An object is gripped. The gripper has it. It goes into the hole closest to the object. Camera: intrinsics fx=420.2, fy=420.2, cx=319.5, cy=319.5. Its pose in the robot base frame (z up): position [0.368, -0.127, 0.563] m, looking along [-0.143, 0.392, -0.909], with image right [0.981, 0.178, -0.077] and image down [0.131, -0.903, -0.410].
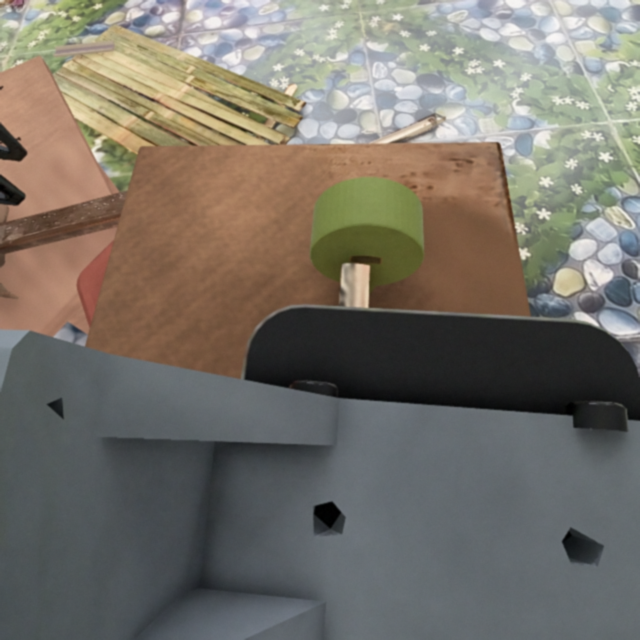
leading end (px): (355, 266)
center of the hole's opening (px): (366, 259)
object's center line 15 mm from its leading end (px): (354, 296)
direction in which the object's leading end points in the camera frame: [0.07, -0.91, 0.40]
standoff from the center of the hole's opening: 2.3 mm
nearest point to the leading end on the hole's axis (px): (365, 263)
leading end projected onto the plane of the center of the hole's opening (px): (355, 261)
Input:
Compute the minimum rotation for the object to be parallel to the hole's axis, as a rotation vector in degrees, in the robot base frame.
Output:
[0, 0, 0]
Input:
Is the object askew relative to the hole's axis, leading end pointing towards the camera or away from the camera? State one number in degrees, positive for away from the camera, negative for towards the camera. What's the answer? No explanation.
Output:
-0.5
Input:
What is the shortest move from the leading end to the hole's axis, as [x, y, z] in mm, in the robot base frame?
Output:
[4.5, 0.5, 2.3]
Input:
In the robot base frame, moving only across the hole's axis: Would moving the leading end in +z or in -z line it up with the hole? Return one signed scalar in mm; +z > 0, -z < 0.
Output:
2.3
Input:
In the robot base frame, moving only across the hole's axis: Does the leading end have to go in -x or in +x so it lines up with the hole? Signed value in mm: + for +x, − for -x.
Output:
4.5
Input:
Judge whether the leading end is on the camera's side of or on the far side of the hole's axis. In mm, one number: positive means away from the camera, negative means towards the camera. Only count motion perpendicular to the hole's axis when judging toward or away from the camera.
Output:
2.3
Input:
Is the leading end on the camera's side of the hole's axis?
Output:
no
